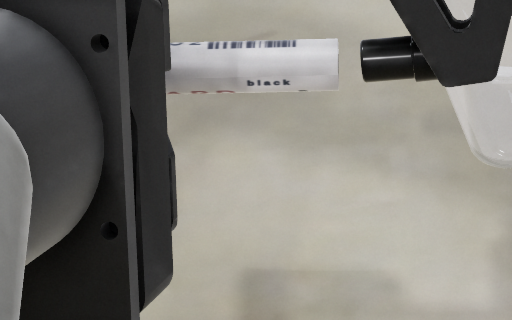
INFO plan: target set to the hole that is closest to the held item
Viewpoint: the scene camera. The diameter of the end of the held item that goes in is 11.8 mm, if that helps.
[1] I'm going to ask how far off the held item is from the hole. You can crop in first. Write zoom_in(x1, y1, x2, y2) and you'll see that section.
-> zoom_in(320, 0, 440, 120)
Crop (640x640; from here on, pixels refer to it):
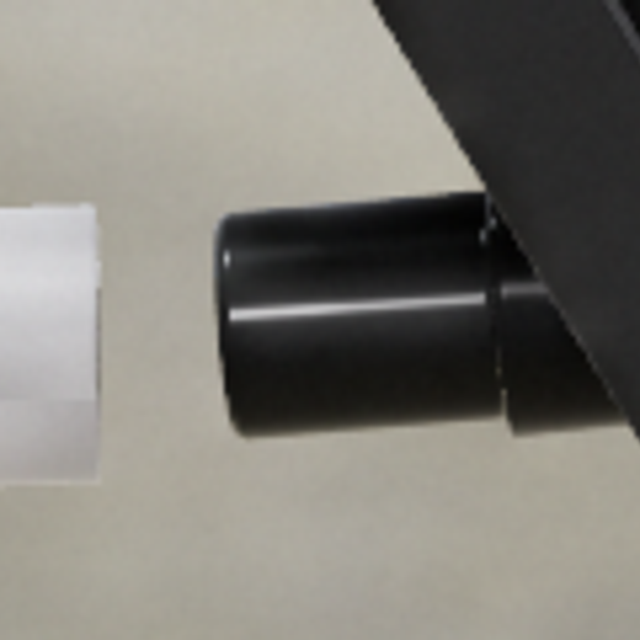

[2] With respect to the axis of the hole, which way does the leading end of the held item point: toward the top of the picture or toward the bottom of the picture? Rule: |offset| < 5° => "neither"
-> neither

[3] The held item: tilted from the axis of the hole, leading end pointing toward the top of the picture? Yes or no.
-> No

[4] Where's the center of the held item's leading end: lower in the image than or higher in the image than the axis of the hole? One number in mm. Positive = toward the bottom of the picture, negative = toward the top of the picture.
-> -0.7

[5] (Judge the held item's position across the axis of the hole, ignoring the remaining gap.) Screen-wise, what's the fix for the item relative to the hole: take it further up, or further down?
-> Take it further down on the screen.

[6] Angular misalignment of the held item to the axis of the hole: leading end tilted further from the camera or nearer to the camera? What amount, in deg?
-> Further, 5°

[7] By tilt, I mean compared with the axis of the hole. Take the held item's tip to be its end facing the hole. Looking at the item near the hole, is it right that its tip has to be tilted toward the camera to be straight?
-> Yes
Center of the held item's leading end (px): [225, 328]
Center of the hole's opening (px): [98, 344]
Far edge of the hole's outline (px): [99, 344]
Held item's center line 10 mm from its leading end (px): [420, 311]
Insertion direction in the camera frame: [-1.00, 0.02, 0.06]

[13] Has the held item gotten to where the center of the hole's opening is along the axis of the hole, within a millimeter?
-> No
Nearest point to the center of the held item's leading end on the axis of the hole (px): [226, 341]
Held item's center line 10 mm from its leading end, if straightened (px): [421, 323]
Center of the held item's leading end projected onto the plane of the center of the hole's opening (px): [99, 331]
